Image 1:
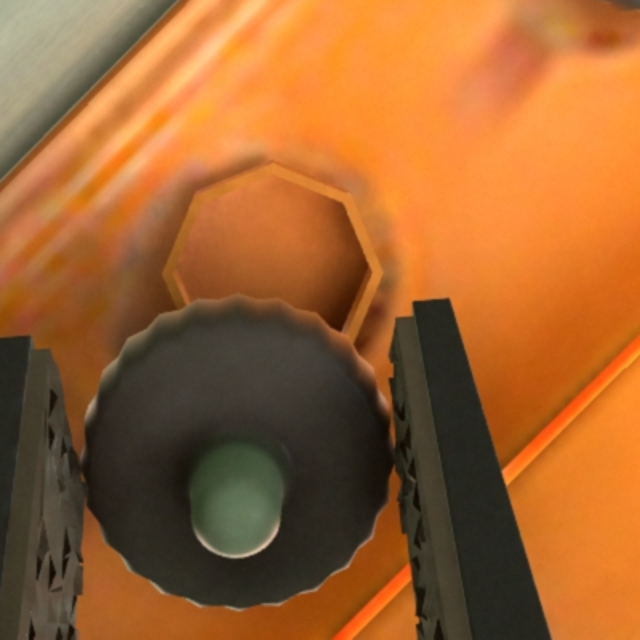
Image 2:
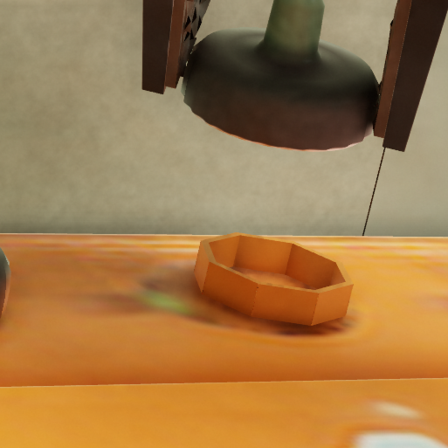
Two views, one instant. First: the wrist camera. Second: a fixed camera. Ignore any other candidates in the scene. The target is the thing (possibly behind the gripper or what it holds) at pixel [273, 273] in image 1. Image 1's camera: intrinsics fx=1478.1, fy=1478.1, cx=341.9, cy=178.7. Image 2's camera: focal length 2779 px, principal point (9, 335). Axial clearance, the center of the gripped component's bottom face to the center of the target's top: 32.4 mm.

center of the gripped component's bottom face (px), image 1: (239, 438)
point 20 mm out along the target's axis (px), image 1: (274, 298)
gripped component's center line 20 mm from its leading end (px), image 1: (236, 508)
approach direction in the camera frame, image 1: [-0.06, -0.09, 0.99]
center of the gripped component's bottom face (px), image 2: (276, 113)
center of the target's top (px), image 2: (276, 262)
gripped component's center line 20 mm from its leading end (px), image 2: (297, 11)
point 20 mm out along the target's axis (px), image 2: (300, 164)
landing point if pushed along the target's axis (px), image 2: (237, 276)
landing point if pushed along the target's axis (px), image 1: (242, 376)

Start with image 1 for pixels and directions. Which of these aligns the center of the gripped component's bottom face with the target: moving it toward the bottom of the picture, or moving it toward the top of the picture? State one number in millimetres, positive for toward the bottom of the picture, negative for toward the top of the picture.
-14.5

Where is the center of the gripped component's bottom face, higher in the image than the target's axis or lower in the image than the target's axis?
lower

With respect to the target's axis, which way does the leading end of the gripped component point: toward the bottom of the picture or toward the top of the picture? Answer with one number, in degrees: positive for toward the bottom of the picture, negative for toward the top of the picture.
-5.8

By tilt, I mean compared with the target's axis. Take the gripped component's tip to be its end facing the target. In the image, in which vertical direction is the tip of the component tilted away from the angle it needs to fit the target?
Up

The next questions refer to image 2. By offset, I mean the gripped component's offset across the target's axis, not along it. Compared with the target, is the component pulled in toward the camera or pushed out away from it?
Pulled in

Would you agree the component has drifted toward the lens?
Yes
